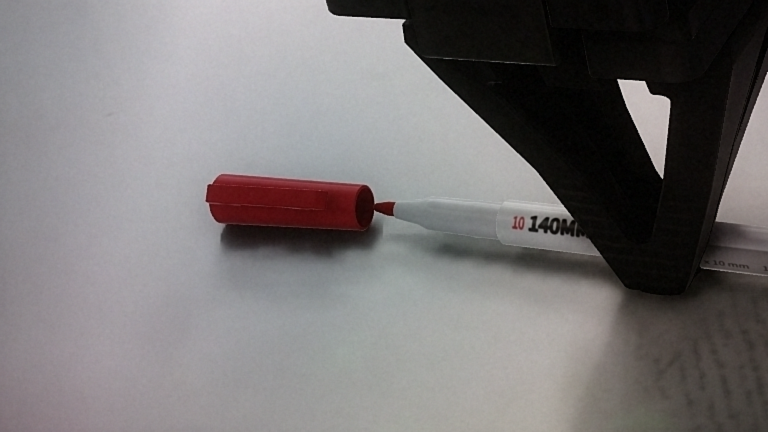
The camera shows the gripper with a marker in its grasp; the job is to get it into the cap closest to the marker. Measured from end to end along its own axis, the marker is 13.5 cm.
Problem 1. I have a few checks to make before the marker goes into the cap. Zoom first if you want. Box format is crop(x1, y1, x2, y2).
crop(320, 130, 480, 290)
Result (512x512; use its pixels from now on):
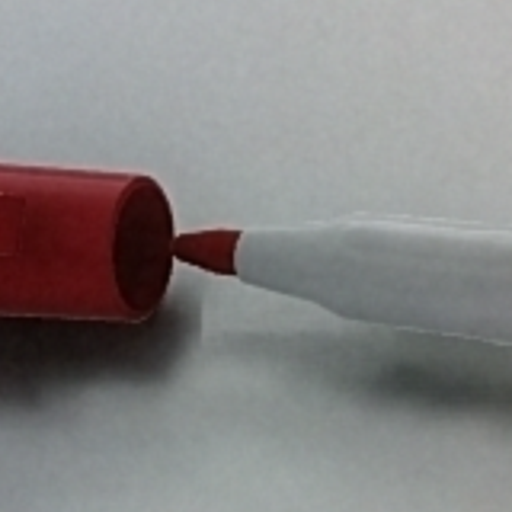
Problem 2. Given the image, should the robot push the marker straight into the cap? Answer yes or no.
No. Tilt the marker's back end 2° toward the top of the picture and 5° to the far side, pivoting on its leading end. Then guide it straight in.
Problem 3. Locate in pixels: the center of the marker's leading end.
[173, 246]
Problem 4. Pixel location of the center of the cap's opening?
[142, 248]
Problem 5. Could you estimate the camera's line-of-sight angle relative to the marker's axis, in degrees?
58
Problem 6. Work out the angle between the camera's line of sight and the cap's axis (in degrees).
63
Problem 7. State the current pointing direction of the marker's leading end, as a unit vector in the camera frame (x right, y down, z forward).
[-0.85, -0.10, 0.52]
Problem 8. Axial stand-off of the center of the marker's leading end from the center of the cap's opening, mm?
2.6 mm
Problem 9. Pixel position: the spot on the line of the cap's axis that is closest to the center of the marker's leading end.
[174, 250]
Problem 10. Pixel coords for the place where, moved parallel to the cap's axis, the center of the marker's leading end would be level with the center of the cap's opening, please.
[141, 244]
